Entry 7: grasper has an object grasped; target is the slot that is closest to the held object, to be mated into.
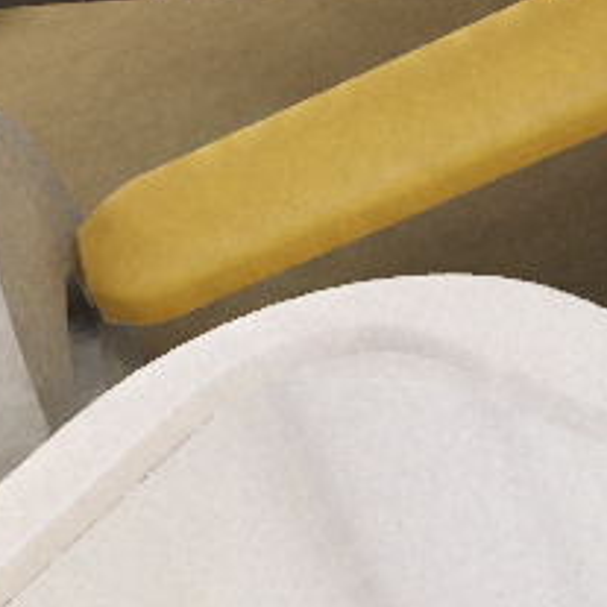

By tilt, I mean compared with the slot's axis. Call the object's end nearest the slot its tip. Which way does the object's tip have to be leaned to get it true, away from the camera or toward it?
Away
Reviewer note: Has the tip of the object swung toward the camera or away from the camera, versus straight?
The tip has swung 3° toward the camera.
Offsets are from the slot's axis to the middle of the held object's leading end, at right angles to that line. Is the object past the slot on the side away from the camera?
Yes
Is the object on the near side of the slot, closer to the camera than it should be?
No
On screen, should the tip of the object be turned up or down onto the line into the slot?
up
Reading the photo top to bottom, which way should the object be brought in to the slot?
Toward the bottom
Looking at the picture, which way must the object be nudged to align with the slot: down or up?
Down
